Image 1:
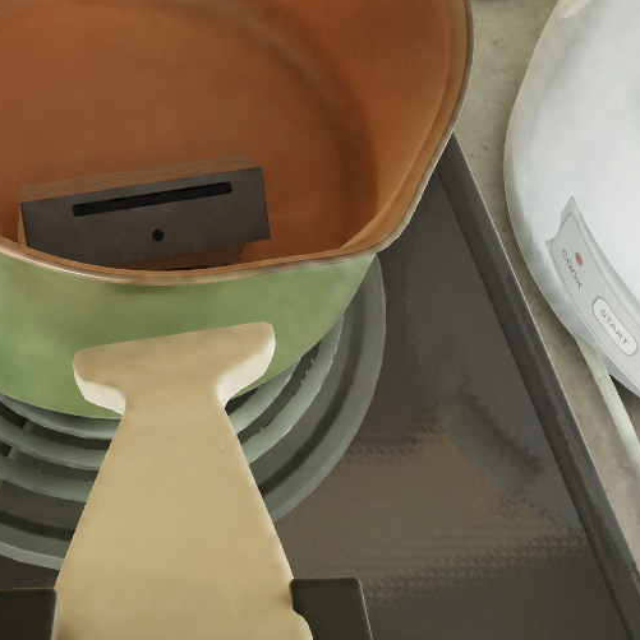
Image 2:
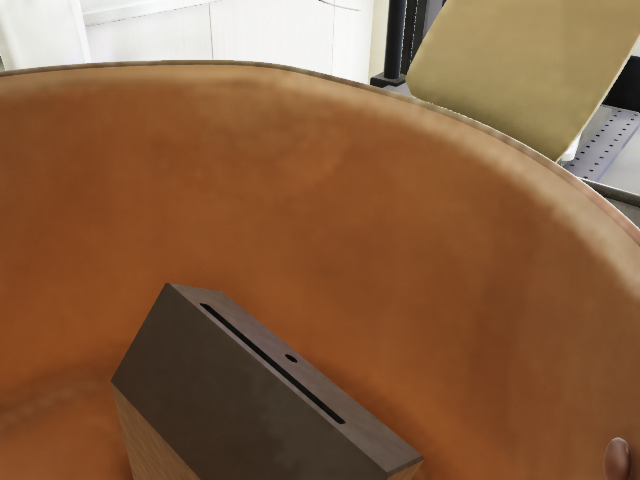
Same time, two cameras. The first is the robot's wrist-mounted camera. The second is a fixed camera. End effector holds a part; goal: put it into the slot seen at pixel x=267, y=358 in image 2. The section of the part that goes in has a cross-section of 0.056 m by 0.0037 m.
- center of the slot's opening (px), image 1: [152, 199]
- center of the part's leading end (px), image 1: [175, 337]
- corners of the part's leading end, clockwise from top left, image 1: [94, 345], [254, 322], [255, 329], [95, 353]
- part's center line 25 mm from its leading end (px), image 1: [174, 348]
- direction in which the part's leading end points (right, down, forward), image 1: [-0.04, -0.01, 1.00]
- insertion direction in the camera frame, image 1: [-0.15, -0.16, 0.98]
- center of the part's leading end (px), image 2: [468, 128]
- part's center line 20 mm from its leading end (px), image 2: [506, 66]
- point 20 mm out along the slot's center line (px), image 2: [303, 297]
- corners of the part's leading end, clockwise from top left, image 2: [406, 91], [409, 93], [537, 168], [535, 167]
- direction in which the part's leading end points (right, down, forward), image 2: [-0.48, 0.83, 0.29]
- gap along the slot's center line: 85 mm
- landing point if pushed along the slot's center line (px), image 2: [323, 367]
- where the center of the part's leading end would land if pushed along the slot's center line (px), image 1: [149, 272]
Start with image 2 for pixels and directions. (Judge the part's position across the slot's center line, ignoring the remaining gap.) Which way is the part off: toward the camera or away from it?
Away from the camera, 22 mm.
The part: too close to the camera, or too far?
Too far
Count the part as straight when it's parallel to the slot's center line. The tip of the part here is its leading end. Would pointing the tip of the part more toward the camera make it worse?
No
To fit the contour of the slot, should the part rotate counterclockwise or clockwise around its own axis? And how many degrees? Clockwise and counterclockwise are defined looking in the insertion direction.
clockwise, 0.1°
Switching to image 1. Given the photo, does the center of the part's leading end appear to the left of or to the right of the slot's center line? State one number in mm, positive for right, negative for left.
-1
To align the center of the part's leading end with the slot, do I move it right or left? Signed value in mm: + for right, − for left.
1
